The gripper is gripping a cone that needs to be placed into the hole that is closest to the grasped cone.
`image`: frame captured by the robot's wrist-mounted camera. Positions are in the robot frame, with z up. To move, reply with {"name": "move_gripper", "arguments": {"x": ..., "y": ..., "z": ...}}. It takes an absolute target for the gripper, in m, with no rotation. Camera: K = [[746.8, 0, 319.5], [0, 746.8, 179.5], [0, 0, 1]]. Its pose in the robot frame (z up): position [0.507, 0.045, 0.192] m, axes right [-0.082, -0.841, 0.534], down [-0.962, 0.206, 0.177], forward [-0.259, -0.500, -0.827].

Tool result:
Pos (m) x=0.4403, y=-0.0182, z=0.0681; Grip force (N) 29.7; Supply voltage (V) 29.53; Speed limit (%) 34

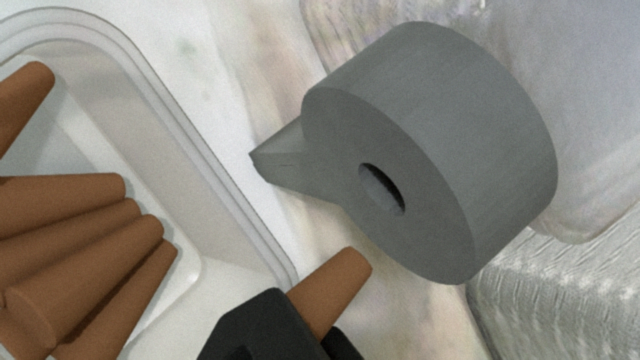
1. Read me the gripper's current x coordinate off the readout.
0.4403

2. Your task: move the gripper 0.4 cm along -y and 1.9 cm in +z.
{"name": "move_gripper", "arguments": {"x": 0.4403, "y": -0.0222, "z": 0.0871}}
